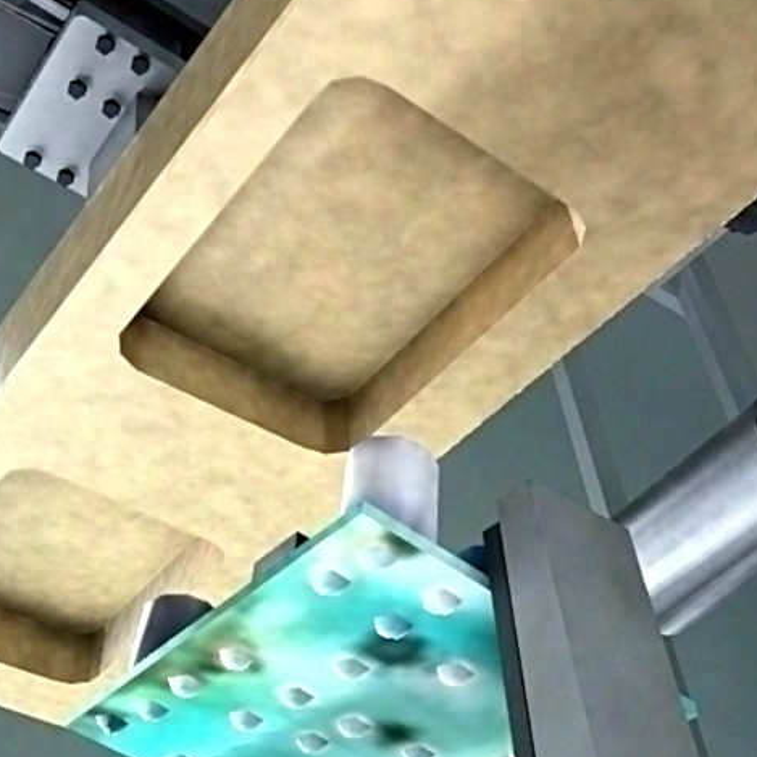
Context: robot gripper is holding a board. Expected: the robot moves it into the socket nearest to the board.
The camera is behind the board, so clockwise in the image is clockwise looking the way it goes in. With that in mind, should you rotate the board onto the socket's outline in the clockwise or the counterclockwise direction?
Rotate it in the counterclockwise direction.
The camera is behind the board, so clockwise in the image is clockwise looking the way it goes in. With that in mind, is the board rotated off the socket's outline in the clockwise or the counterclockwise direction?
It's rotated off in the clockwise direction.
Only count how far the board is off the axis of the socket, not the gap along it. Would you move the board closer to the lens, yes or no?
Yes
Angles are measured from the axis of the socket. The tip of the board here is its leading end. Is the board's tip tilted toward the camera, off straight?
No.
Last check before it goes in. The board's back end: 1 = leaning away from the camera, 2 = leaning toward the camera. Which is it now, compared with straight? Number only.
2
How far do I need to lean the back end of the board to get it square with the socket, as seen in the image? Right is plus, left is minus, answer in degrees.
7°
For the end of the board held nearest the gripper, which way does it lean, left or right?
left
